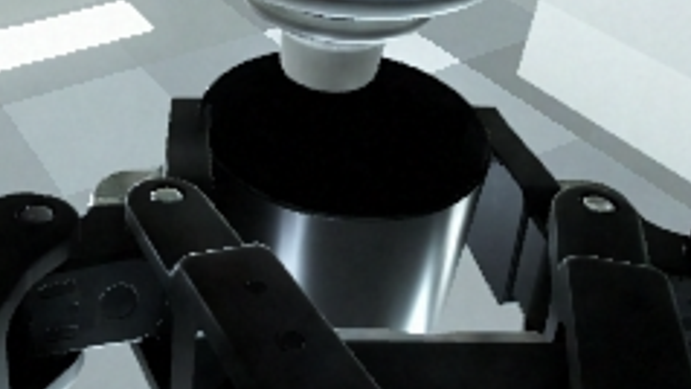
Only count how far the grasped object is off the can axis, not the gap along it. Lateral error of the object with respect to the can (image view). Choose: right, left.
Right
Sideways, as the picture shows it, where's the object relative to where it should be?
Too far right
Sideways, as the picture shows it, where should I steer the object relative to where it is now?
Further left
